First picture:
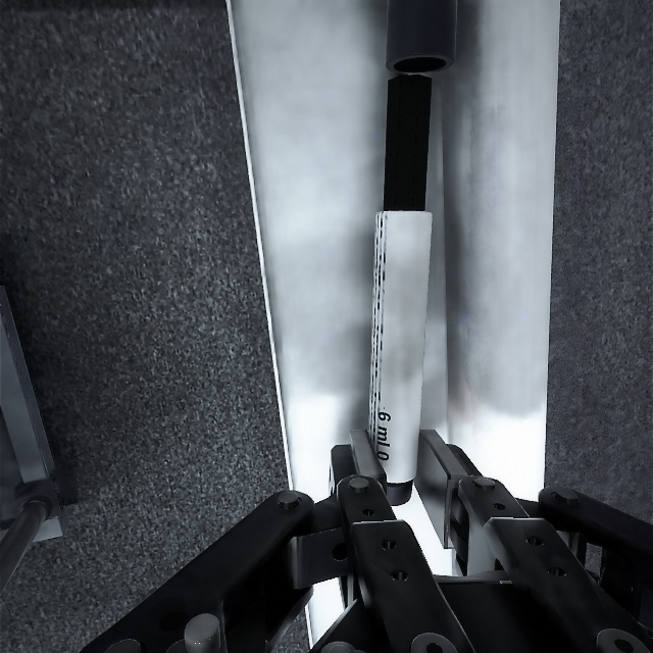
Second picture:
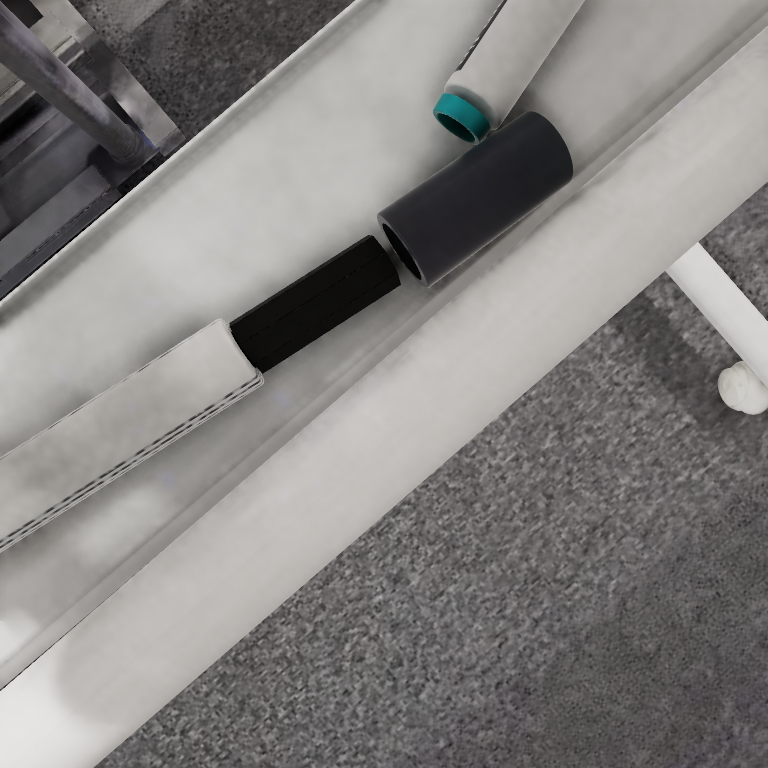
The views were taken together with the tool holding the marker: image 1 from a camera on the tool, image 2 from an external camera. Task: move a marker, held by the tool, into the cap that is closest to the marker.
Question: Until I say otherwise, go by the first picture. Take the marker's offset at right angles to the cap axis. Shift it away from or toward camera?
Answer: Toward
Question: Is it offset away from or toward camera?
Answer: Away
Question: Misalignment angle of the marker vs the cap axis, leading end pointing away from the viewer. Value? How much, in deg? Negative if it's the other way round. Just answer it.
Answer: 4
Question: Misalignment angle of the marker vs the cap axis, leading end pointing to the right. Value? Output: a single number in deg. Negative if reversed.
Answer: 1
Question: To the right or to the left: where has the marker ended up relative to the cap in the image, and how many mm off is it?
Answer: To the left, 2.6 mm
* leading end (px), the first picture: (409, 82)
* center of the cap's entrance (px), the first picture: (419, 63)
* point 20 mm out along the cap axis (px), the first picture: (416, 136)
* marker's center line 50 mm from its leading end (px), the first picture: (402, 249)
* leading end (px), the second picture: (384, 259)
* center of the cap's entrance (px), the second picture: (403, 250)
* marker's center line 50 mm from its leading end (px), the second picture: (199, 378)
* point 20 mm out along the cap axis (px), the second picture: (330, 302)
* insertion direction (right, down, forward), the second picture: [0.81, -0.58, 0.00]
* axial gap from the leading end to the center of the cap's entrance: 4.1 mm
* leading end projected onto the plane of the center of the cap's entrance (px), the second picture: (399, 249)
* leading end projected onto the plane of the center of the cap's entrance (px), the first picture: (410, 67)
